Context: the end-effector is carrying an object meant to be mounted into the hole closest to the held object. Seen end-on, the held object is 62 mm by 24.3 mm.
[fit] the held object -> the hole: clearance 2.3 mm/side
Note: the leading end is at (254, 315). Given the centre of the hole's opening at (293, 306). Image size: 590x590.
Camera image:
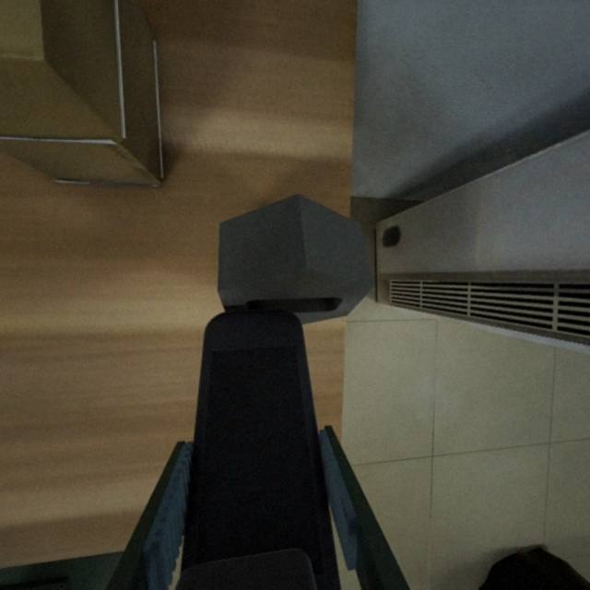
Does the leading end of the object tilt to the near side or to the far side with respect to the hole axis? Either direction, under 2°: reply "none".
far side
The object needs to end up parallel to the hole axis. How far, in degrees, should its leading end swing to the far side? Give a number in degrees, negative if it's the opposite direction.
-13
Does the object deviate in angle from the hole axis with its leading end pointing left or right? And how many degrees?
left, 1°
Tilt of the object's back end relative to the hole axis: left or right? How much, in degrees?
right, 1°
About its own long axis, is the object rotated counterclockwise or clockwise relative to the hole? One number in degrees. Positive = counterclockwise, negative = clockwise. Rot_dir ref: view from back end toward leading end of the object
1
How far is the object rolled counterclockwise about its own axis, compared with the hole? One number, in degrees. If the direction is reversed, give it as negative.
1
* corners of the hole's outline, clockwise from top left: (244, 300), (345, 296), (334, 311), (246, 314)
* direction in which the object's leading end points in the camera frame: [-0.11, -0.81, 0.58]
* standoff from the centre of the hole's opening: 5.3 mm
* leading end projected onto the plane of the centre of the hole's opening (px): (254, 308)
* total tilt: 13°
